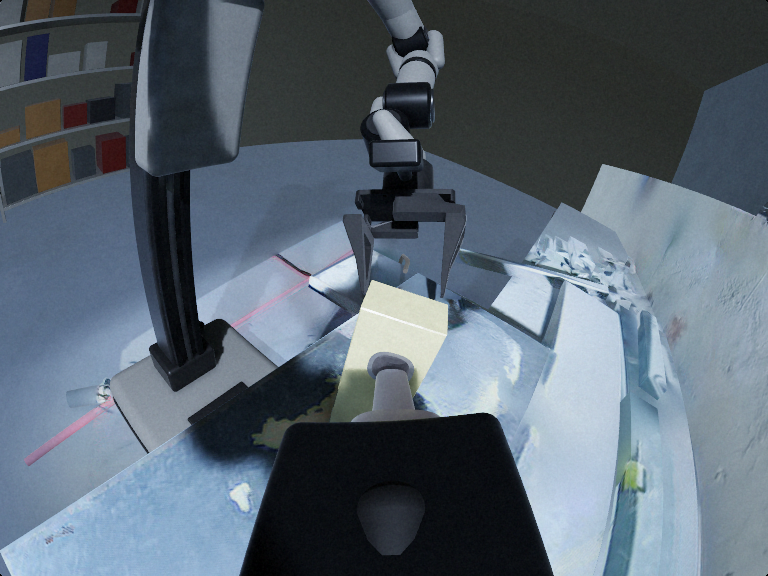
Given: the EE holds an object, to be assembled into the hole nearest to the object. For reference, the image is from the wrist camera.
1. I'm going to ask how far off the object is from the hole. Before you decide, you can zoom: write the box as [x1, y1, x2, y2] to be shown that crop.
[340, 310, 440, 410]
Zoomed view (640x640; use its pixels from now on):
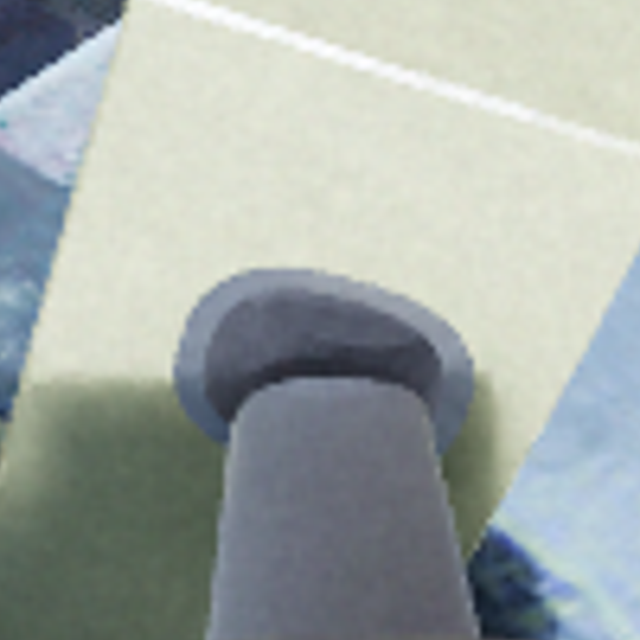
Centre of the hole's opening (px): [322, 380]
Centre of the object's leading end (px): [328, 426]
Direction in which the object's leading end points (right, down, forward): [-0.04, -0.71, 0.71]
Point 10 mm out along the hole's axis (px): [303, 464]
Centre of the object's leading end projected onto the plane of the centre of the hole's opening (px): [342, 361]
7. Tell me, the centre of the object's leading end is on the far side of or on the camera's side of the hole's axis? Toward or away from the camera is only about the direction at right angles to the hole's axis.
Camera's side
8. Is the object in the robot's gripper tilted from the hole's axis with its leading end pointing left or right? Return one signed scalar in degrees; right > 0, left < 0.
-14
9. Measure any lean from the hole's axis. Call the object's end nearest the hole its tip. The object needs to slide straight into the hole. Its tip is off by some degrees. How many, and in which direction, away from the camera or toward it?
12 degrees, toward the camera.
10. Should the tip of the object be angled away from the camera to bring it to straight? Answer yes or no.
yes
